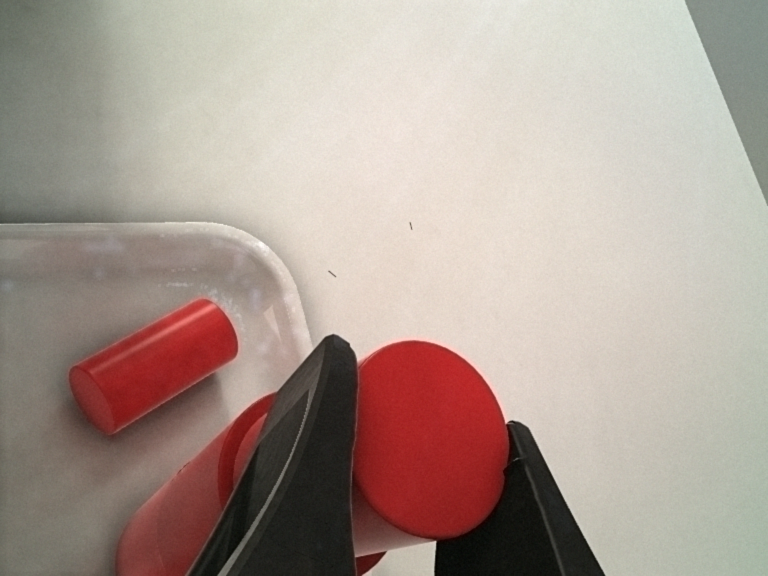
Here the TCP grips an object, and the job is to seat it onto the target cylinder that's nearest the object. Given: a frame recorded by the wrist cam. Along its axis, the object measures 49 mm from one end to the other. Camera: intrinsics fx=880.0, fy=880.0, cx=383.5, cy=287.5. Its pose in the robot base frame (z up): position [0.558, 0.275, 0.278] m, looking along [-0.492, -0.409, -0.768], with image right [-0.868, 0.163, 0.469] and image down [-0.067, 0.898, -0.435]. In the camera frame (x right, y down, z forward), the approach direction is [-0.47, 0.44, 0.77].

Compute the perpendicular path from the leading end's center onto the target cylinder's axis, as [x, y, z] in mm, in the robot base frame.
[-3.1, -0.5, 0.0]

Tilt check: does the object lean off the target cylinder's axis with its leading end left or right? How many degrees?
2° left

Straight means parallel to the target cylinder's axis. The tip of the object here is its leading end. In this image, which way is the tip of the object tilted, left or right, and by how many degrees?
Left, 2 degrees

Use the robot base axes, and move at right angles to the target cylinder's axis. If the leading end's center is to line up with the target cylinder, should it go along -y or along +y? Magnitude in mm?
0.5 mm -y

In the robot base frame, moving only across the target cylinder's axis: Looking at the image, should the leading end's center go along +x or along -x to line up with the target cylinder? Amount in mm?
3.1 mm -x

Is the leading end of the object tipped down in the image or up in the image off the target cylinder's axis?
Up

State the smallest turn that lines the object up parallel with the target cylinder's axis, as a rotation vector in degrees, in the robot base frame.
[6, 1, 0]

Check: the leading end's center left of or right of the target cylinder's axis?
Left

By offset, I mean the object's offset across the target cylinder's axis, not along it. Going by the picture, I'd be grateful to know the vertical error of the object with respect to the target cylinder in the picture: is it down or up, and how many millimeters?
Down, 1.0 mm

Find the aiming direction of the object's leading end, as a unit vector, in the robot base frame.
[0.02, -0.10, -0.99]
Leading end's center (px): (308, 481)
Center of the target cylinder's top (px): (315, 482)
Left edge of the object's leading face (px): (232, 469)
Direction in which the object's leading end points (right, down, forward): [-0.50, 0.34, 0.79]
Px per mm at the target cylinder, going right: 4.2
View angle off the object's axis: 27°
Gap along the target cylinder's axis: 2.5 mm
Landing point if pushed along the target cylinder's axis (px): (303, 484)
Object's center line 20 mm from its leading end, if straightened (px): (348, 455)
